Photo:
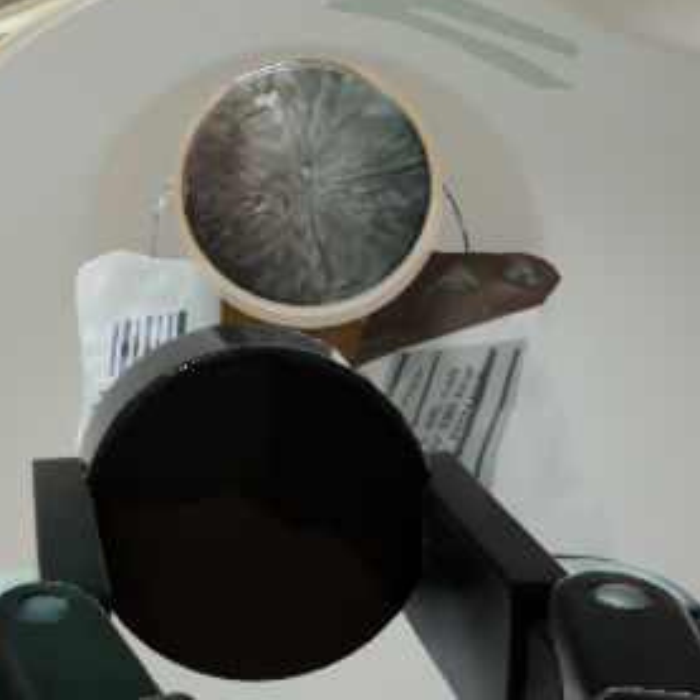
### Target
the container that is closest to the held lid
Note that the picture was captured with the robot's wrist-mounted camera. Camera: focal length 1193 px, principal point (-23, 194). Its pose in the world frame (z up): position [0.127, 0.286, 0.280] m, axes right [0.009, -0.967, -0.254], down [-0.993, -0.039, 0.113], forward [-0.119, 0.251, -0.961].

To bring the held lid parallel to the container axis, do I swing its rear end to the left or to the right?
left
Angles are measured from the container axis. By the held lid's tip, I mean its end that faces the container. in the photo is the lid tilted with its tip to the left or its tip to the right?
left
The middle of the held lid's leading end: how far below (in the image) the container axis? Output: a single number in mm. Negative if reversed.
35.6
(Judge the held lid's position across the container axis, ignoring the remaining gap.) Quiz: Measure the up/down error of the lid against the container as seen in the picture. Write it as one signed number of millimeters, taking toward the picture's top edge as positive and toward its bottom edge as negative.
-35.6 mm
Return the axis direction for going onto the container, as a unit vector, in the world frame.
[0.00, 0.00, -1.00]
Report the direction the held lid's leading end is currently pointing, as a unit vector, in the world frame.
[0.02, 0.23, -0.97]
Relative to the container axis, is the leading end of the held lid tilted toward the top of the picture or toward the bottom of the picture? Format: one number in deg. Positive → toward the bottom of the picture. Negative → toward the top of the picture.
-2
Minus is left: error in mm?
-7.6 mm
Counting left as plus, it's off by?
7.6 mm
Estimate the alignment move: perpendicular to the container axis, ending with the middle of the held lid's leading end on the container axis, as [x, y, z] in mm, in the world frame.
[35.7, -7.3, 0.0]
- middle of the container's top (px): (303, 189)
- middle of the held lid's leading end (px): (239, 482)
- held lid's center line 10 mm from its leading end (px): (254, 512)
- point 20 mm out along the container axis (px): (304, 204)
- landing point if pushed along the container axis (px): (250, 397)
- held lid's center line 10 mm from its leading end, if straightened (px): (236, 509)
